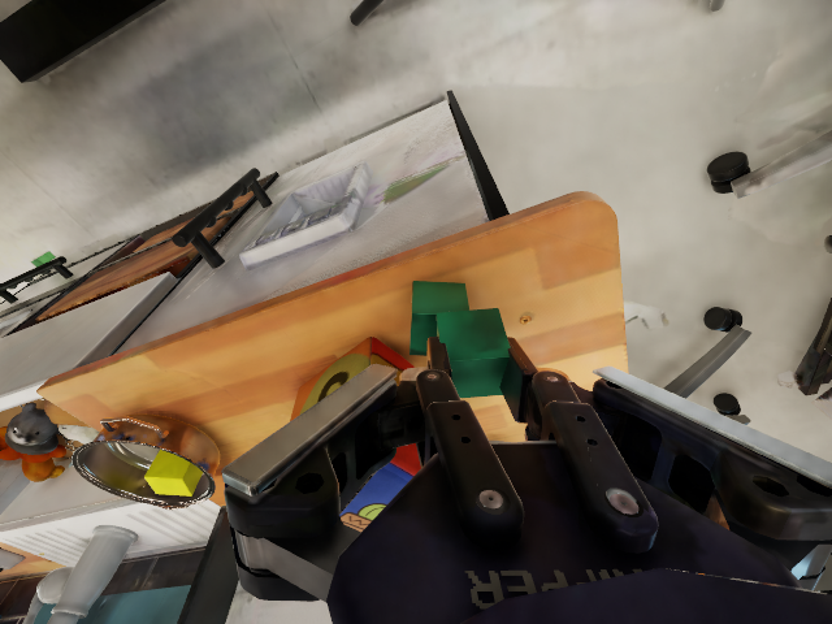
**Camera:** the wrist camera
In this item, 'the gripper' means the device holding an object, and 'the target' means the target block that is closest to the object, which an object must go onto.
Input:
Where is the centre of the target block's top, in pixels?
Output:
[438, 336]
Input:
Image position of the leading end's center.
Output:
[466, 330]
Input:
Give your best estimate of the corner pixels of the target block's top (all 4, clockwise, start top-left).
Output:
[411, 313], [471, 315], [463, 358], [409, 355]
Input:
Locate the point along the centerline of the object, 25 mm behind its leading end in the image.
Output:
[474, 372]
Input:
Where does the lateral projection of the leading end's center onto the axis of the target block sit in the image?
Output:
[439, 341]
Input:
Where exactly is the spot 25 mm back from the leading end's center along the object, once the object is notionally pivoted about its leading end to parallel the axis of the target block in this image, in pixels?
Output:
[472, 368]
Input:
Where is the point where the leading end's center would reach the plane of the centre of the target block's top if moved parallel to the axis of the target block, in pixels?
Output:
[465, 326]
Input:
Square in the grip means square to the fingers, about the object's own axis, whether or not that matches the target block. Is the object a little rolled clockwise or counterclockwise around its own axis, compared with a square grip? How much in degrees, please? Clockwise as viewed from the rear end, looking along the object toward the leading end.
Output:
Counterclockwise, 6 degrees
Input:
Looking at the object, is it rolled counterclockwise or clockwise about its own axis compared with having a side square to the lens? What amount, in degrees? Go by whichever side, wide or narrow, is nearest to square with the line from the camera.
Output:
Clockwise, 9 degrees
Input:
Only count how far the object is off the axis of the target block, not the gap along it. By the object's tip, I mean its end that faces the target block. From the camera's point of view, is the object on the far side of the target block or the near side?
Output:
The near side
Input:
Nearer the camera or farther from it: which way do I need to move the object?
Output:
Farther from it.
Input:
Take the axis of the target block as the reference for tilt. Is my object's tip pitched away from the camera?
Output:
No.
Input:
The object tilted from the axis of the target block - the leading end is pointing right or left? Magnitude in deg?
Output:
Left, 2 degrees
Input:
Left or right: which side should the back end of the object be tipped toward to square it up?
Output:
Left
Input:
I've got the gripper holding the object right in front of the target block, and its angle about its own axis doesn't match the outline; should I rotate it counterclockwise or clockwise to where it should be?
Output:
Rotate it 7° clockwise.
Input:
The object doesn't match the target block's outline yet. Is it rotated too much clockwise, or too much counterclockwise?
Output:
It's rotated too much counterclockwise.
